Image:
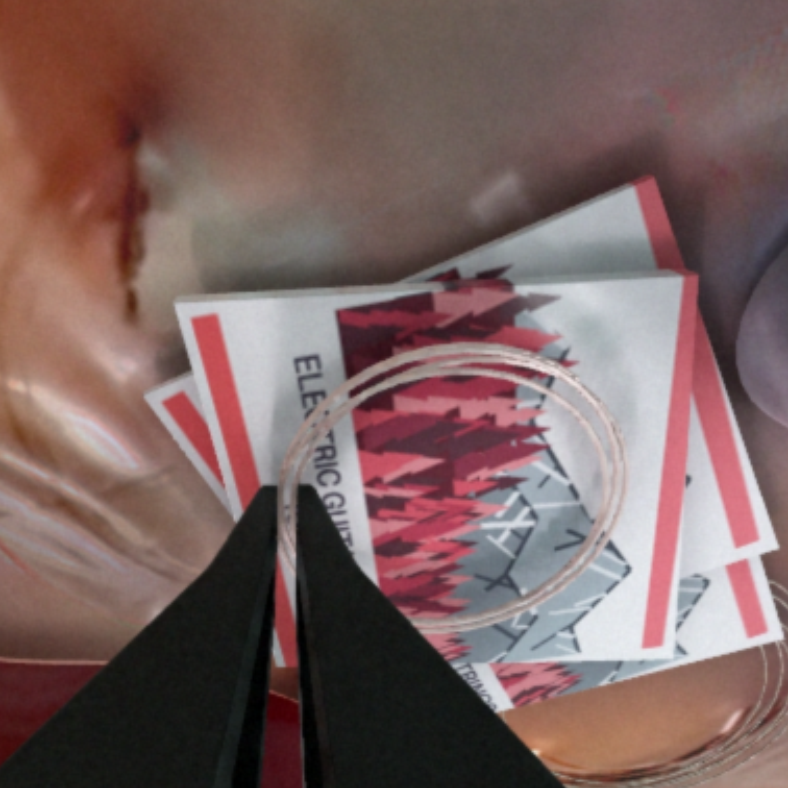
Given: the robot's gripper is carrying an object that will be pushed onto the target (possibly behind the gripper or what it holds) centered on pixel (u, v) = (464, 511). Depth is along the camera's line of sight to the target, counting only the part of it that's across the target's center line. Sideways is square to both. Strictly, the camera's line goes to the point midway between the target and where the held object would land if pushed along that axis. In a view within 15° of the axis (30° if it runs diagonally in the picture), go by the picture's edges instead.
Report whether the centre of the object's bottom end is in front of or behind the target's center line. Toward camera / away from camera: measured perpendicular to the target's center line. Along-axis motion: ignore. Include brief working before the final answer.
Leading end at [449, 500], target at [464, 511]
Gap along the axis ≈ 5.6 mm
Pushed straight on, it lands at [443, 483]
Its miss has a component of 33.7 px toward the viewer
Scale that way ≈ 3.78 px/mm
Offset = 33.7 / 3.78 = 8.9 mm
Answer: in front
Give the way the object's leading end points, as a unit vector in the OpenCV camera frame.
[0.02, -0.44, 0.90]
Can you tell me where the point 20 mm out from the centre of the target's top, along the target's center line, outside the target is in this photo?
[494, 579]
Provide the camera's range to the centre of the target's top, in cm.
13.3 cm
